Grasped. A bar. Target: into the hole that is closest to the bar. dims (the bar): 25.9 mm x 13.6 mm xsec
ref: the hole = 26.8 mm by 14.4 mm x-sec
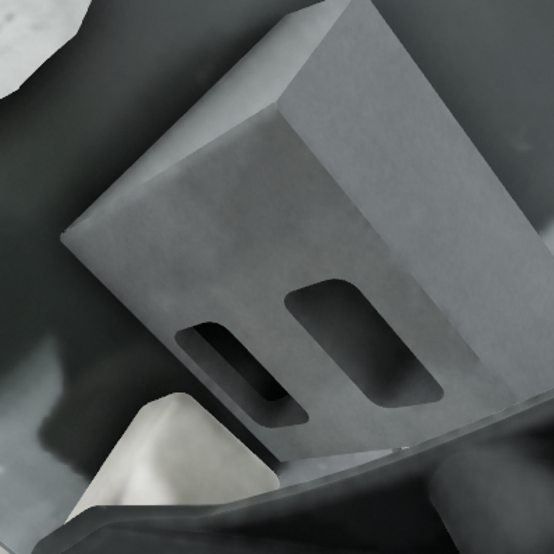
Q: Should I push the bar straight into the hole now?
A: Not yet. Twist the bar 5 degrees clockwise, as seen from its back end. Shift the bar 2 mm to the left and 2 mm toward the viewer. Then slide it straight in.
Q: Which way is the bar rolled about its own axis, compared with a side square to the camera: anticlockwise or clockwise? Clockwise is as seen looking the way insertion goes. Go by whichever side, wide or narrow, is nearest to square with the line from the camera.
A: Clockwise
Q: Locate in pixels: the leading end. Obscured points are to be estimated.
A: [217, 437]
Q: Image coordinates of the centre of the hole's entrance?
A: [241, 377]
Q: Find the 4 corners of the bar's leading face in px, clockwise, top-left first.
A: [147, 398], [185, 383], [287, 476], [245, 484]
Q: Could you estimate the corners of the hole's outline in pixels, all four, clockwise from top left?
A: [167, 334], [216, 317], [315, 421], [262, 430]
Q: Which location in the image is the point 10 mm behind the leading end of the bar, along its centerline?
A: [189, 484]
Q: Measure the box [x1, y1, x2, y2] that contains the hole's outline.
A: [167, 317, 315, 430]
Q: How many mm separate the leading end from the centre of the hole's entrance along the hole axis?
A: 12 mm
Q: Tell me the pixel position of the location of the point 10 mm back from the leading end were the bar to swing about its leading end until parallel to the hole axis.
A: [189, 484]
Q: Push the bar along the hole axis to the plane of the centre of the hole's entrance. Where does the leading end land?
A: [246, 387]
